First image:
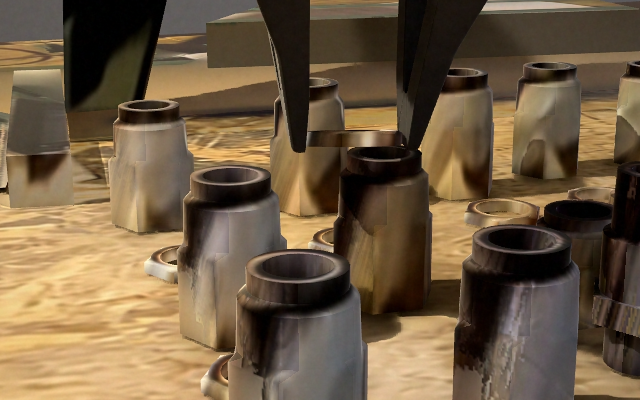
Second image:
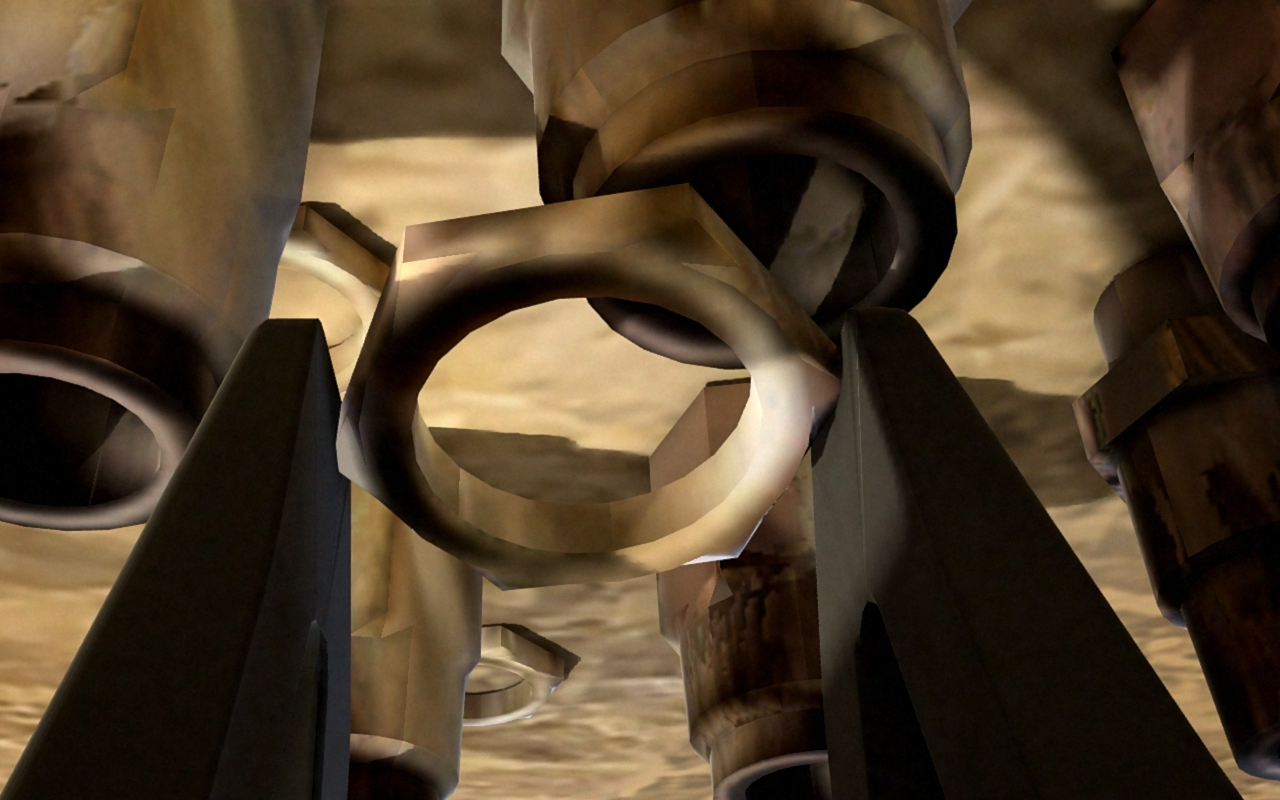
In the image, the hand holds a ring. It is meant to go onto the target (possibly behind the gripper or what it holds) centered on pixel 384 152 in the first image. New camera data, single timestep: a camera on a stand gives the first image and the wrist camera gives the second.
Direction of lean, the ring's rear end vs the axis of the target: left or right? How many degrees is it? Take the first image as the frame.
1 degree left
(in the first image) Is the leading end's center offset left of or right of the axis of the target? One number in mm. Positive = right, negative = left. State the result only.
-8.6
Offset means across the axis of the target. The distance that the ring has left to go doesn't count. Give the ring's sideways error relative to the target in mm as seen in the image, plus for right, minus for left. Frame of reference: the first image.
-8.6 mm
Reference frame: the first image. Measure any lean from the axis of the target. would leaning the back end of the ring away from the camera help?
no
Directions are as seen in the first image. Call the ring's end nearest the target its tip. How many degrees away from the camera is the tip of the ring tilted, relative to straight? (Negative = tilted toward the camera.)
-12°
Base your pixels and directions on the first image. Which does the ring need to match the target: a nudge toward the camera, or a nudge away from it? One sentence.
It needs a nudge away from the camera.
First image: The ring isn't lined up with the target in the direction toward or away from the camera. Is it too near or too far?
Too near
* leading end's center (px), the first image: (353, 145)
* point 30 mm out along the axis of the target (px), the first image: (385, 46)
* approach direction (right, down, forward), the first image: [0.00, 0.96, 0.28]
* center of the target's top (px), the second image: (764, 252)
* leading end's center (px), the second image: (585, 387)
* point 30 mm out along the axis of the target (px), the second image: (834, 773)
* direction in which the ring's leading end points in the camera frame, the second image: [-0.07, -0.67, 0.74]
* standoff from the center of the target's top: 4.1 mm
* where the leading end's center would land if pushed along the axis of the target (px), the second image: (583, 331)
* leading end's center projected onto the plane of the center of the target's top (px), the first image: (353, 159)
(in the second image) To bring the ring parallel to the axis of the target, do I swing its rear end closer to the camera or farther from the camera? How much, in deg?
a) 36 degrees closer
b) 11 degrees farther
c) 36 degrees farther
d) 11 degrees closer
b
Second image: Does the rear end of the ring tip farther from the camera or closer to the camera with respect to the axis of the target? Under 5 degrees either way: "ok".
closer
